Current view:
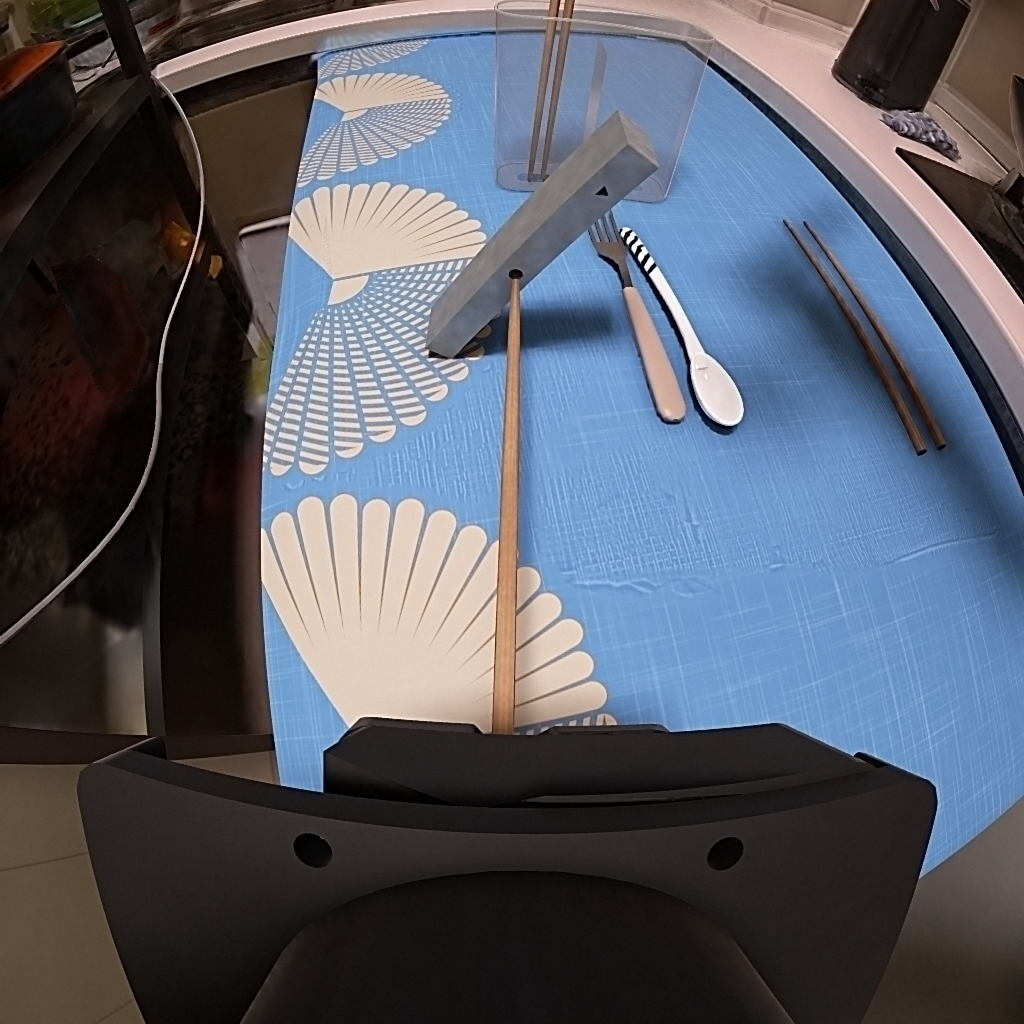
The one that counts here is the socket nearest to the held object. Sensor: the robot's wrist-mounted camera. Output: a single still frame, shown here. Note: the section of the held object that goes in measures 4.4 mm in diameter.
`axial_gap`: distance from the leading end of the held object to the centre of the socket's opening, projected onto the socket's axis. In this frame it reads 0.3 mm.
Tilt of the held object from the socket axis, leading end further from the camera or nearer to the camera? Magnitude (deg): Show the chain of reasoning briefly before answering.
If it were straight, the held object would be seen about 43° from end-on
It's seen about 38° from end-on
Its back end leans 43 - 38 = 5° nearer to the camera, so its leading end points further from the camera
=> further, 5°

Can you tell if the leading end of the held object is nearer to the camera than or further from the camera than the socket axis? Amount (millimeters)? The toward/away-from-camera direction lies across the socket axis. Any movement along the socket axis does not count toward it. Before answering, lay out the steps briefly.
Leading end at (515, 280), socket at (515, 274)
Gap along the axis ≈ 0.3 mm
Pushed straight in, it lands at (515, 280)
Its miss has a component of 5.7 px further from the camera
Scale that way ≈ 1.55 px/mm
Offset = 5.7 / 1.55 = 3.7 mm
=> further, 3.7 mm

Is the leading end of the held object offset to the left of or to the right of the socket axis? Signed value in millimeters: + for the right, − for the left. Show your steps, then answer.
Leading end at (515, 280), socket at (515, 274)
Gap along the axis ≈ 0.3 mm
Pushed straight in, it lands at (515, 280)
Its miss has a component of 0.2 px to the right
Scale that way ≈ 2.16 px/mm
Offset = 0.2 / 2.16 = 0.1 mm
=> 0.1

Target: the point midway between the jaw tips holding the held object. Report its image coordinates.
(501, 769)

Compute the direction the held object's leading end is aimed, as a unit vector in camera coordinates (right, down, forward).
[0.02, -0.89, 0.45]

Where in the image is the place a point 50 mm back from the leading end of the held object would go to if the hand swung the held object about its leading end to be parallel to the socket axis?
(513, 362)
